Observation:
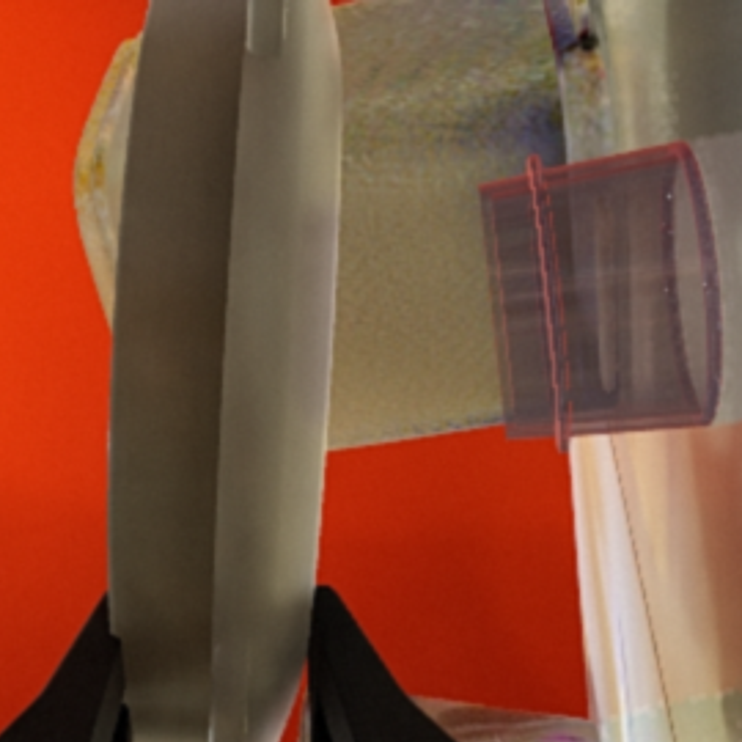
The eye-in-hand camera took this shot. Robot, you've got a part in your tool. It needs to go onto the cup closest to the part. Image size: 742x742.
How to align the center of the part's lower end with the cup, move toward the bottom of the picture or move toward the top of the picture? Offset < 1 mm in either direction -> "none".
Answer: up

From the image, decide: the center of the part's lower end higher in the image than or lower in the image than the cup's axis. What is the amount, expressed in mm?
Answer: lower, 6 mm

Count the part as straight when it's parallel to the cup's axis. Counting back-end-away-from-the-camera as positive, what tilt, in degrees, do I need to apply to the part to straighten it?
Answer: 10 degrees

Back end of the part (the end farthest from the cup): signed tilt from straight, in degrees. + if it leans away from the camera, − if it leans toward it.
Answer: -10°
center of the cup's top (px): (492, 313)
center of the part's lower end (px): (318, 373)
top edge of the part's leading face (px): (339, 28)
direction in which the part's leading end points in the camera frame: [0.99, 0.06, -0.12]
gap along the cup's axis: 28 mm
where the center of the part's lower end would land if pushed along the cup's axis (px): (496, 349)
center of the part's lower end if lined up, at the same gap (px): (315, 339)
